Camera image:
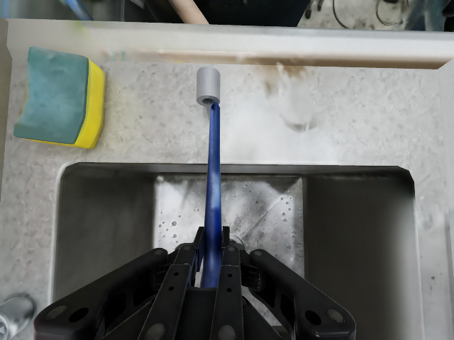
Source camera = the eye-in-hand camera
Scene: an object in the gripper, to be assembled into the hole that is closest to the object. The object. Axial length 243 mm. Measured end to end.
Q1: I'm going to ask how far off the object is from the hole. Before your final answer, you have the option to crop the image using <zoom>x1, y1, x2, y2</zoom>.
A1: <zoom>140, 50, 240, 150</zoom>
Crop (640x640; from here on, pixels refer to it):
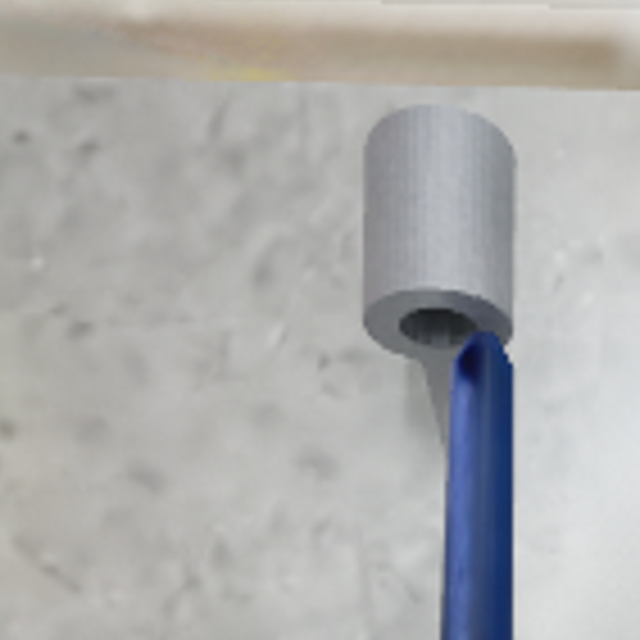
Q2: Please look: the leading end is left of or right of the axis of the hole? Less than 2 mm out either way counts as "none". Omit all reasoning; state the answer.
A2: Right
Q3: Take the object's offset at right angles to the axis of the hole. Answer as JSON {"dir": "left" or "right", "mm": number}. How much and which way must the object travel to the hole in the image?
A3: {"dir": "left", "mm": 7}
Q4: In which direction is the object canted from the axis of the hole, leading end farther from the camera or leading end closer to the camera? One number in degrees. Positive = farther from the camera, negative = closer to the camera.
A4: -1
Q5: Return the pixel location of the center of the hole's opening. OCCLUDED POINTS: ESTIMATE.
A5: (438, 328)
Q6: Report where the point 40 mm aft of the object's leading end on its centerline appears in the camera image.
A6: (478, 594)
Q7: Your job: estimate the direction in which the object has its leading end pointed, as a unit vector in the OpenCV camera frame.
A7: [0.01, -1.00, 0.03]
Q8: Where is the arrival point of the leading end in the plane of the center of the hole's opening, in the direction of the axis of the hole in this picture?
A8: (483, 329)
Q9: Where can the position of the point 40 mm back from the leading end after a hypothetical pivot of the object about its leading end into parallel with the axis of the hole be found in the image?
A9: (480, 593)
